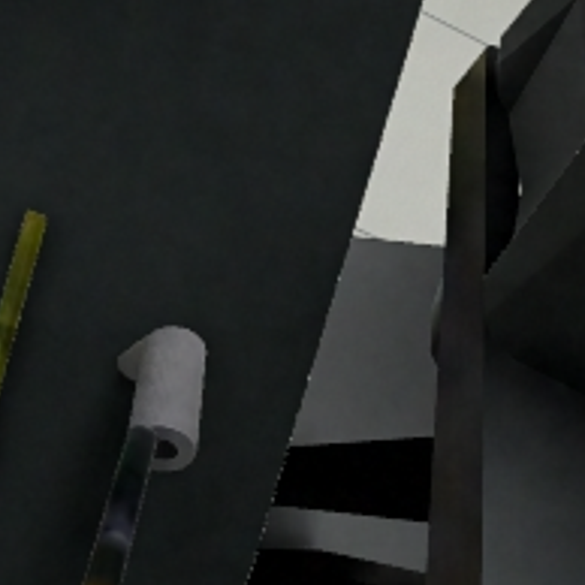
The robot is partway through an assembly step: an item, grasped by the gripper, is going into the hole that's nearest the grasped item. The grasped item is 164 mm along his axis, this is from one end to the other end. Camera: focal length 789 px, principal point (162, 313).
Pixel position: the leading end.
(143, 432)
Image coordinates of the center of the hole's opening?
(161, 449)
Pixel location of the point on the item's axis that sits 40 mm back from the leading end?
(108, 563)
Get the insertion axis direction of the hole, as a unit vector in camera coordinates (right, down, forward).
[0.11, -0.65, 0.75]
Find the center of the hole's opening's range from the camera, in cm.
20.8 cm
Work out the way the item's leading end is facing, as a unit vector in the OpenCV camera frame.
[0.17, -0.56, 0.81]
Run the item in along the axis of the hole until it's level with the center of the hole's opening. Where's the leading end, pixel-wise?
(144, 427)
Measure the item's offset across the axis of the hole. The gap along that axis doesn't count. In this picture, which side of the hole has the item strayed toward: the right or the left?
It has strayed toward the left.
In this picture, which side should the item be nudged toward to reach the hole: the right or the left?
It should be nudged toward the right.
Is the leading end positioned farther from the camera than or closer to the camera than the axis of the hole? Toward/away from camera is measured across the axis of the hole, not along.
closer
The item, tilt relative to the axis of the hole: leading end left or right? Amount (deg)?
right, 4°
